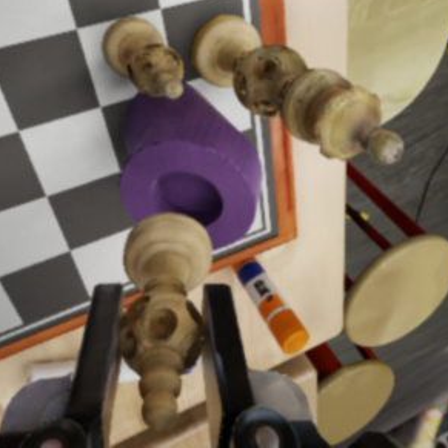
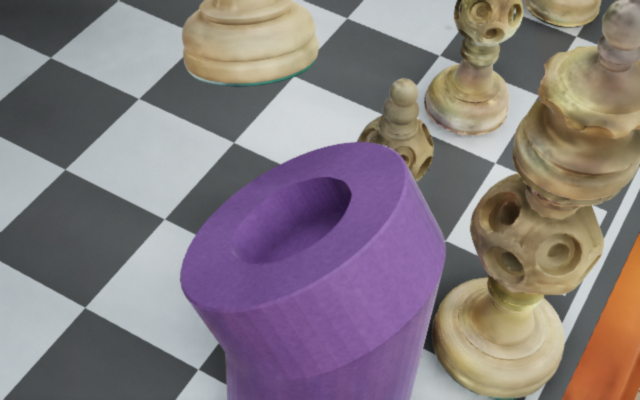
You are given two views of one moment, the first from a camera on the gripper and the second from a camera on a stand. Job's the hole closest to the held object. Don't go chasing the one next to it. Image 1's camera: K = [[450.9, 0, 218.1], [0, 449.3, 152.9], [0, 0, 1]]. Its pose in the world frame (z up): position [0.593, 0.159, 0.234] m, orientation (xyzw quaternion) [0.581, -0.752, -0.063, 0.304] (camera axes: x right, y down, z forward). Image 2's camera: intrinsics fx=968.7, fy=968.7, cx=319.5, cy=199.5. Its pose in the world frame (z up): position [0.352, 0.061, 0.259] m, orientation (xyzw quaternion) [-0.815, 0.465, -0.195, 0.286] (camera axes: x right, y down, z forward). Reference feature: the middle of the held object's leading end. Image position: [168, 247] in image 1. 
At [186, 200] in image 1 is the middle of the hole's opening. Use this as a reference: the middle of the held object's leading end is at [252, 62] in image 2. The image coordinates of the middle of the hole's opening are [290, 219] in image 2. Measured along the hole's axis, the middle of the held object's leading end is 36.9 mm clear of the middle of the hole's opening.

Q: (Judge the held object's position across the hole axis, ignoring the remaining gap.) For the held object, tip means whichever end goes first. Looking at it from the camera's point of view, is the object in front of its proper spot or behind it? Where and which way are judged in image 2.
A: behind

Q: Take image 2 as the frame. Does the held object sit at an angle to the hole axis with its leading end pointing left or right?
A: left

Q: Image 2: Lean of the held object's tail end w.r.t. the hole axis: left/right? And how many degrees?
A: 22 degrees right

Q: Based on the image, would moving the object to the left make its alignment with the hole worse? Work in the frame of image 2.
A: No

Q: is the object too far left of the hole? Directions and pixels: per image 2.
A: no
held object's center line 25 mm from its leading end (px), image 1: [165, 291]
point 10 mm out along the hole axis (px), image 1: [179, 216]
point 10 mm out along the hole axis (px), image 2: [269, 186]
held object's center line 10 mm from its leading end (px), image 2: [247, 17]
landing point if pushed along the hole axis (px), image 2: [327, 192]
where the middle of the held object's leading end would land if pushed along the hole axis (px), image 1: [194, 182]

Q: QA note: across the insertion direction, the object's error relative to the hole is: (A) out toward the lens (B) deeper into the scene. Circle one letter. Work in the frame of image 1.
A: A

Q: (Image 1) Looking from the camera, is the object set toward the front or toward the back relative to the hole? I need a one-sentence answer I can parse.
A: It is set toward the front.
